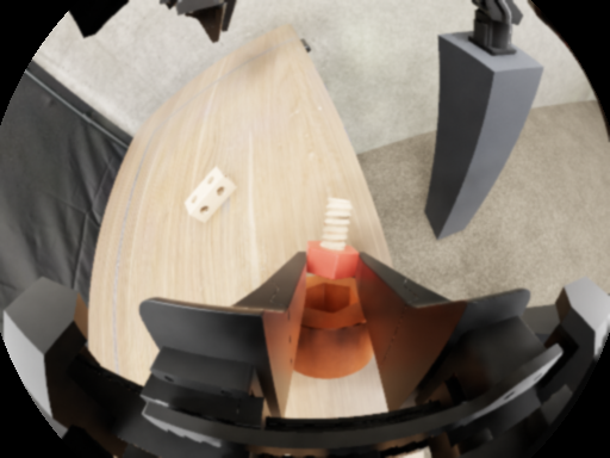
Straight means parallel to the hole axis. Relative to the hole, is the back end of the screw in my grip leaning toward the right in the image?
Yes
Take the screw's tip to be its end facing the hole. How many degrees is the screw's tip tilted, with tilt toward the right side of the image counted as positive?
-9.8°
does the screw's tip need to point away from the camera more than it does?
yes
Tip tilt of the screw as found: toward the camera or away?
As found, the tip is tilted 3.8° toward the camera.
